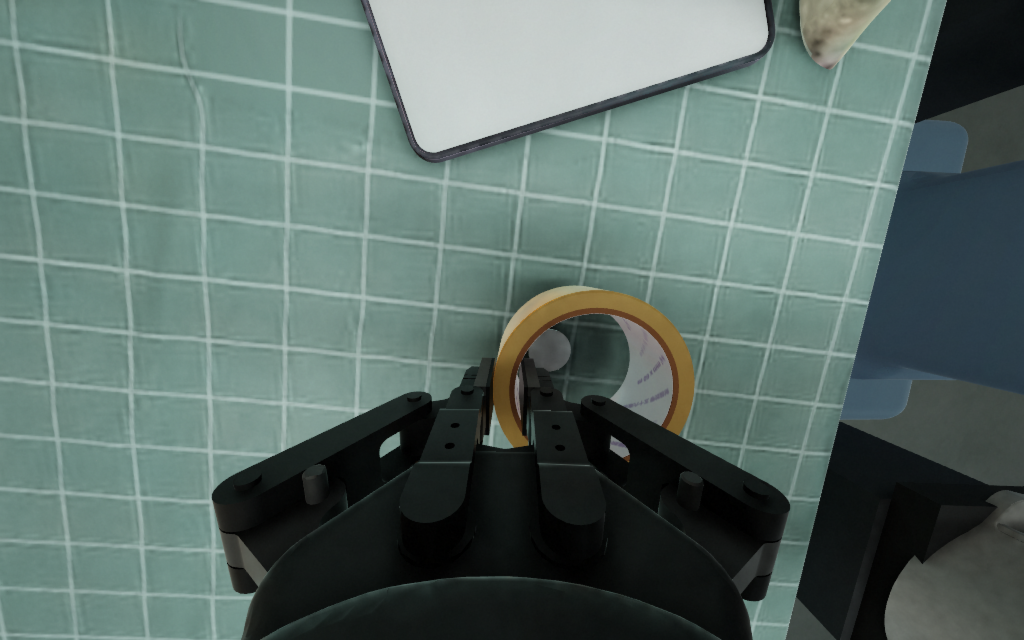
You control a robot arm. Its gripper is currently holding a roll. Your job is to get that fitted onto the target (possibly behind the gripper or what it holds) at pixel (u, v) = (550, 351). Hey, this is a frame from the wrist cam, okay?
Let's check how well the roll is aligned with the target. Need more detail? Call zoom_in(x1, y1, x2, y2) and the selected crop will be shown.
zoom_in(420, 240, 680, 500)
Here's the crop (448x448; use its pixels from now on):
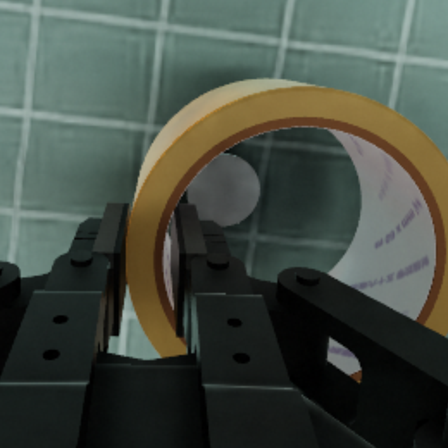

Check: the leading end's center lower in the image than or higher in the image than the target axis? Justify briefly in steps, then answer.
Leading end at (262, 205), target at (224, 192)
Gap along the axis ≈ 6.8 mm
Pushed straight on, it lands at (257, 200)
Its miss has a component of 9.1 px down in the image
Scale that way ≈ 2.52 px/mm
Offset = 9.1 / 2.52 = 3.6 mm
=> lower

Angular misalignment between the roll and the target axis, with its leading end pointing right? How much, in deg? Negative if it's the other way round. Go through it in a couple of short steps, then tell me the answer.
Leading end at (262, 205)
50 mm back along its center line: (295, 255)
If it were straight, that would be at (308, 255)
The difference has a component of 12.6 px left
At about 3.52 px/mm, that's 12.6 / 3.52 = 3.6 mm
Its back end leans asin(3.6 / 50) = 4° that way, so its leading end points right
=> 4
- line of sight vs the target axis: 18°
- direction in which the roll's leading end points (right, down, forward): [0.01, -0.15, 0.99]
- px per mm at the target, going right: 2.6
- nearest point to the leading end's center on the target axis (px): (228, 196)
